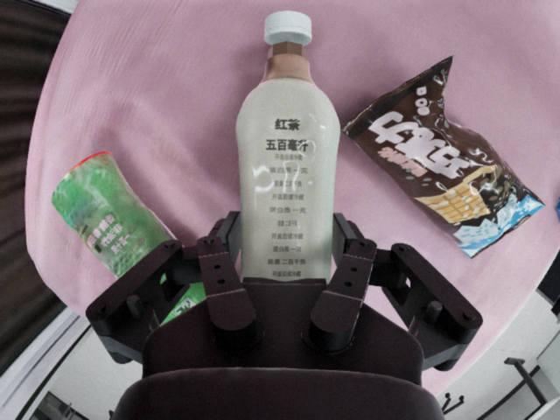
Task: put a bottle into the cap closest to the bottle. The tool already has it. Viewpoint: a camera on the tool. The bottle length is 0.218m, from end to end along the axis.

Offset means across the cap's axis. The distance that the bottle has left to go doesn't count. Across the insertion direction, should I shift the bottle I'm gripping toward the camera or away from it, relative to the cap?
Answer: I should shift it toward the camera.

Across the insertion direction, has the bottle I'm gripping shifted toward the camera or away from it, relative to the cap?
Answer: It has shifted away from the camera.

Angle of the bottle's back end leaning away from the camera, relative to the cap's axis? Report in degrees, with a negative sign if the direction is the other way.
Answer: -14

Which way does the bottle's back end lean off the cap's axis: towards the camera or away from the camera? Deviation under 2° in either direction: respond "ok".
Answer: Towards

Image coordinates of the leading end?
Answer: (287, 51)

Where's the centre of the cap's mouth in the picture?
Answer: (287, 40)

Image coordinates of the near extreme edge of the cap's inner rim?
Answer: (287, 32)

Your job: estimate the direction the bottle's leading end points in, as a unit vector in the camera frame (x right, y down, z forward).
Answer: [0.01, -1.00, -0.07]

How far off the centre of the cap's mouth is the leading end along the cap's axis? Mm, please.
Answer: 7.1 mm

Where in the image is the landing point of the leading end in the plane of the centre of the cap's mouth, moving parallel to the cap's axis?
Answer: (287, 42)
